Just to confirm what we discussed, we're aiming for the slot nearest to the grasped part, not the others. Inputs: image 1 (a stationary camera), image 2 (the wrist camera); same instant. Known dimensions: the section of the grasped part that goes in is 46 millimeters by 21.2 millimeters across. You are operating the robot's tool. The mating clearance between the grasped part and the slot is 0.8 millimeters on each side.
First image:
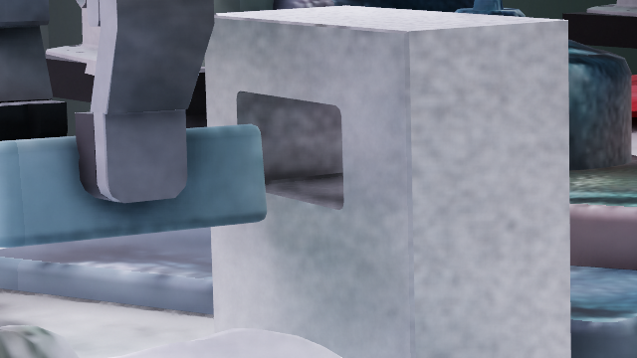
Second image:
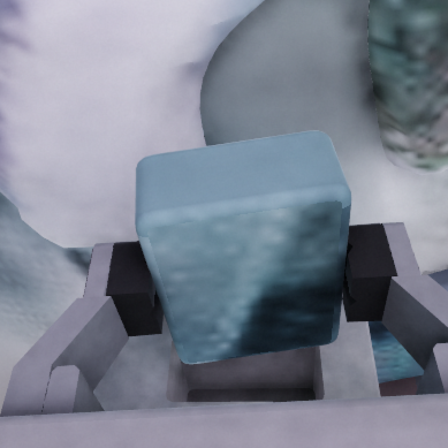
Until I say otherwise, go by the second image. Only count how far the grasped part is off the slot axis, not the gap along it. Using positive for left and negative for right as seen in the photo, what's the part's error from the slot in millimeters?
-4 mm
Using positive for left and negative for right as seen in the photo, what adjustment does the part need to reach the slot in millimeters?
+4 mm
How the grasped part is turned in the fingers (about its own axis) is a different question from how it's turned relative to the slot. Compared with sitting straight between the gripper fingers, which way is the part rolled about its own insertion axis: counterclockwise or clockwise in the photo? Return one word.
counterclockwise
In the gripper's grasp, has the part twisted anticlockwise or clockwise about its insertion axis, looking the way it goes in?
Anticlockwise
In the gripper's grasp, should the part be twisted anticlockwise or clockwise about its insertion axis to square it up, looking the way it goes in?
Clockwise
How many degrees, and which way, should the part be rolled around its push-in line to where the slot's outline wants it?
8° clockwise.
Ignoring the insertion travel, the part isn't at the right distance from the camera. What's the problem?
It's too far from the camera.
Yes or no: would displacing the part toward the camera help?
Yes
